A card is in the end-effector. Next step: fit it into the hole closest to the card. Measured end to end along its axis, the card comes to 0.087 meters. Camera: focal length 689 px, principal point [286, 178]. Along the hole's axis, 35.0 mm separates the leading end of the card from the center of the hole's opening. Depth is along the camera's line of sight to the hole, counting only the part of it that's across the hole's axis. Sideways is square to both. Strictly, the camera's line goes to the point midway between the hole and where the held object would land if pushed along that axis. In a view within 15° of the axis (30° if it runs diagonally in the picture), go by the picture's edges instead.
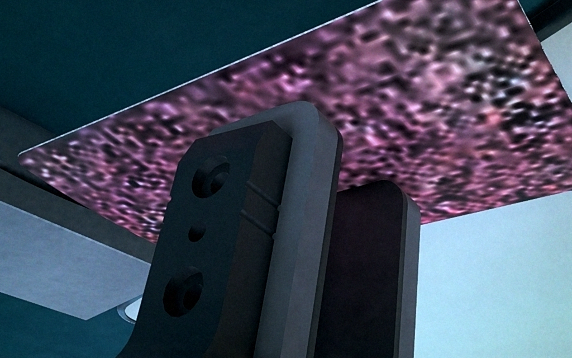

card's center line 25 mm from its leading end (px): [221, 197]
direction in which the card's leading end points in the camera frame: [-0.82, 0.24, 0.52]
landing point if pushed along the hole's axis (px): [33, 278]
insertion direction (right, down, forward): [-0.75, 0.39, 0.54]
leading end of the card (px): [127, 225]
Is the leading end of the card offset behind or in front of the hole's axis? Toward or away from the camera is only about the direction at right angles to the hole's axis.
in front
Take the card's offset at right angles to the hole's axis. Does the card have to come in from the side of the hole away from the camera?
No
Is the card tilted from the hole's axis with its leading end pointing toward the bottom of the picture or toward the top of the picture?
up
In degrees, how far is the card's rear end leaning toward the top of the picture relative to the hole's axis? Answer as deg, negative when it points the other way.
-9.2
